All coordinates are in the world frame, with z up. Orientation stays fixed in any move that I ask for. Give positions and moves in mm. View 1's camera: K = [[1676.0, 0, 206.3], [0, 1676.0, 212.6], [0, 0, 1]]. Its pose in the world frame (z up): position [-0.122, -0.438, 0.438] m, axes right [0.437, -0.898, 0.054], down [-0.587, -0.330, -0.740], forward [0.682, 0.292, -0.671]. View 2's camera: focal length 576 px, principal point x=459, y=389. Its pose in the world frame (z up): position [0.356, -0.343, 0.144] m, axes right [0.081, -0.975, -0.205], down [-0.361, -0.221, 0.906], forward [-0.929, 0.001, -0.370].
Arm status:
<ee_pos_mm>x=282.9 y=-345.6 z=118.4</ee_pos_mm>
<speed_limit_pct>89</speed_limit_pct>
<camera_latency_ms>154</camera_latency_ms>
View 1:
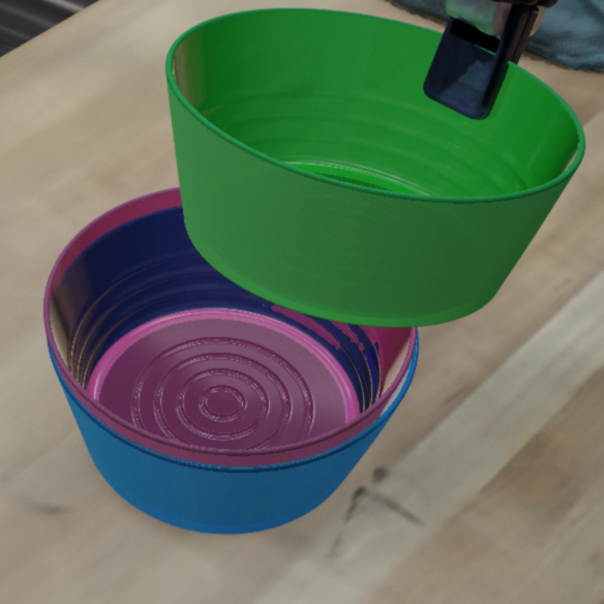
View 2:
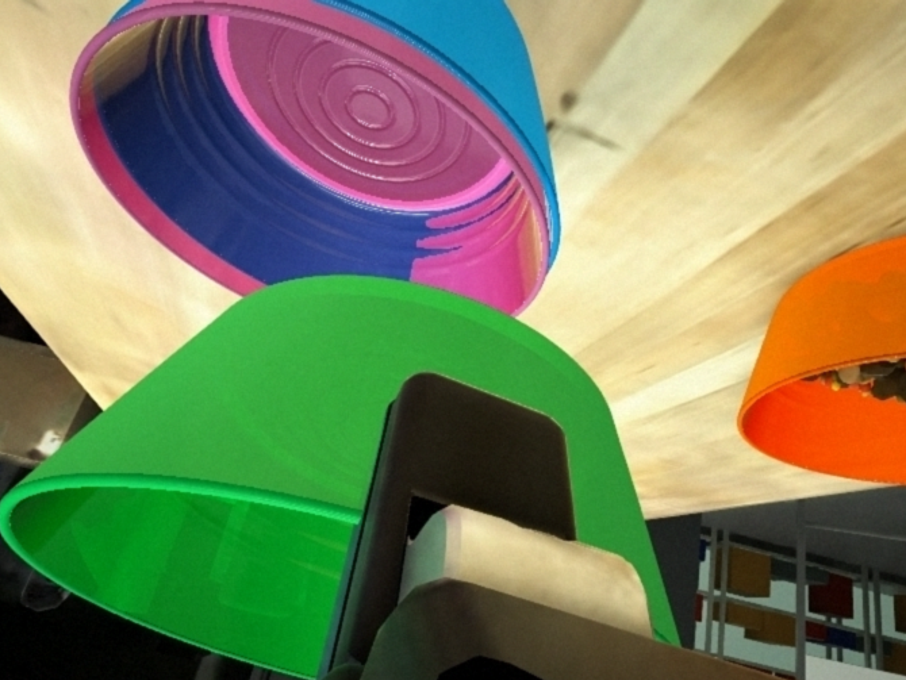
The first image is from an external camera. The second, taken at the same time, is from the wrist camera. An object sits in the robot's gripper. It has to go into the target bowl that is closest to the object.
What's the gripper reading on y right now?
-345.6
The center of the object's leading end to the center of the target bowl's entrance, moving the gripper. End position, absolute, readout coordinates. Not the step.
x=284.8 y=-311.3 z=73.6
